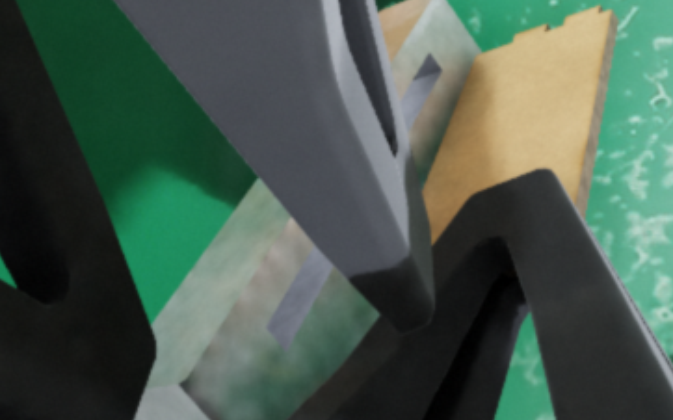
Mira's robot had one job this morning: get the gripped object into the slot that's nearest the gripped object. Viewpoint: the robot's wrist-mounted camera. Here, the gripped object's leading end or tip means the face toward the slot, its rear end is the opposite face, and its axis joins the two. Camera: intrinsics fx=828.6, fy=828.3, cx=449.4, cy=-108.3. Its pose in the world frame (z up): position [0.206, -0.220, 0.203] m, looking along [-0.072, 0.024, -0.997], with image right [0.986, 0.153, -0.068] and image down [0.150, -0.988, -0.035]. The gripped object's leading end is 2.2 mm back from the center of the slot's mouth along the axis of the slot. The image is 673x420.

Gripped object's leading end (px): [443, 152]
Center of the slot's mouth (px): [371, 174]
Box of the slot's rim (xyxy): [265, 51, 442, 352]
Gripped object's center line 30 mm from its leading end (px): [592, 110]
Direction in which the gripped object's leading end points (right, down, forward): [-0.81, 0.37, 0.45]
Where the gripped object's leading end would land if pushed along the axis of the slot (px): [434, 155]
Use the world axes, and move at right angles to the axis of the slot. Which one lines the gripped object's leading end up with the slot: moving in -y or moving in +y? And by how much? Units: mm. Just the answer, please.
0 mm
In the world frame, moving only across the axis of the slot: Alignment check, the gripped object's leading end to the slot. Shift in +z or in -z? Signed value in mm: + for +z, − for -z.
15
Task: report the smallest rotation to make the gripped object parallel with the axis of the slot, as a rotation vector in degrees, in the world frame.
[2, -3, 1]
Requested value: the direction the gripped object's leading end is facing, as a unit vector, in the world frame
[-0.78, -0.48, -0.41]
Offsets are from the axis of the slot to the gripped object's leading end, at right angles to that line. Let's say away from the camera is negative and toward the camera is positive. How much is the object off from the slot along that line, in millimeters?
-17 mm
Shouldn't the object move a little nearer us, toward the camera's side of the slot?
Yes
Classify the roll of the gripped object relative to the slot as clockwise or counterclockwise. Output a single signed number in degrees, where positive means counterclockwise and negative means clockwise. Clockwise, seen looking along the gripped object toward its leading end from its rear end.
2
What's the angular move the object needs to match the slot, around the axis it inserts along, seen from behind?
2 degrees clockwise
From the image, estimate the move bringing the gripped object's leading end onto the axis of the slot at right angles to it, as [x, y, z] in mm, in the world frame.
[-9.1, -0.5, 14.9]
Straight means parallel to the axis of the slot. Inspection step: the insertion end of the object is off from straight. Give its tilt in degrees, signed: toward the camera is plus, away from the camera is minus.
4°
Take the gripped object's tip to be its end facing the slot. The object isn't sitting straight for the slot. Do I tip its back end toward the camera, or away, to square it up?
Toward
